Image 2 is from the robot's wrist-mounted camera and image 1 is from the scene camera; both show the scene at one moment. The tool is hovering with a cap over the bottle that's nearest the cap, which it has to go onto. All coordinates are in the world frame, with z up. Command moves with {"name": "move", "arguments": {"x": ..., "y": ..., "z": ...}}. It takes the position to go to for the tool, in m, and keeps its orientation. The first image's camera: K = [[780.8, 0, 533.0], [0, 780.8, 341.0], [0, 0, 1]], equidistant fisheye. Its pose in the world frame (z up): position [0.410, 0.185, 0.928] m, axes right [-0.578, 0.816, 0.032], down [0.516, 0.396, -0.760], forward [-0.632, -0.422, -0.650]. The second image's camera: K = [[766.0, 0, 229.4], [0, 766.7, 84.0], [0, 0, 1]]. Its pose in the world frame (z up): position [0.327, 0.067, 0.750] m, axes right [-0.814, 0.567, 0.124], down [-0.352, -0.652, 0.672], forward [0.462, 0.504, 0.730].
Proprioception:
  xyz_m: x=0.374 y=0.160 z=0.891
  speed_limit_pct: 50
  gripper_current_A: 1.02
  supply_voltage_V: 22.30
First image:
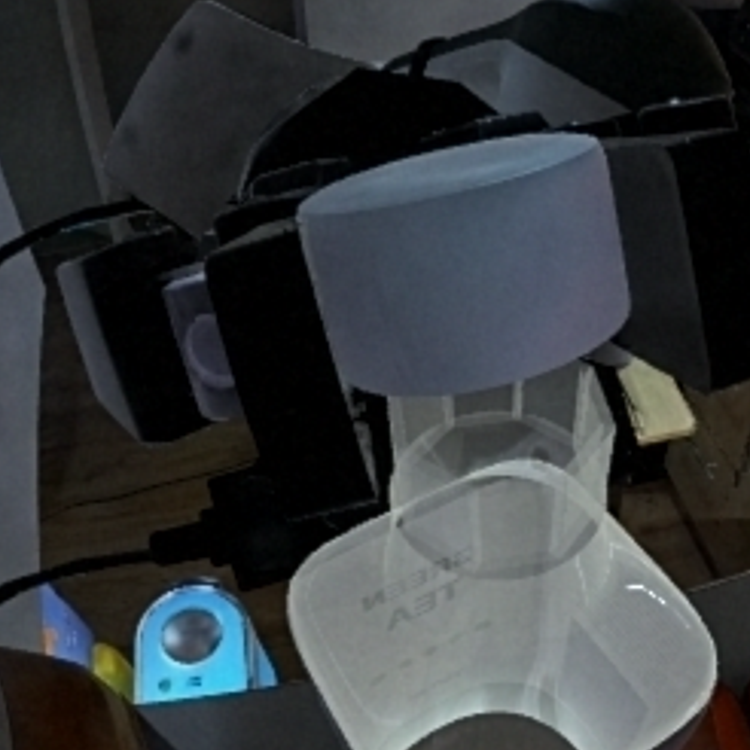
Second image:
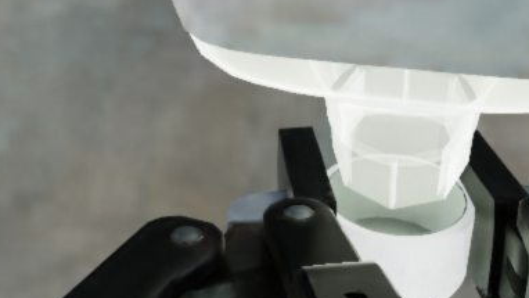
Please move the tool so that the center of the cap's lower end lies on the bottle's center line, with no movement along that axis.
{"name": "move", "arguments": {"x": 0.375, "y": 0.163, "z": 0.891}}
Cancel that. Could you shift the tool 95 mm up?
{"name": "move", "arguments": {"x": 0.374, "y": 0.160, "z": 0.986}}
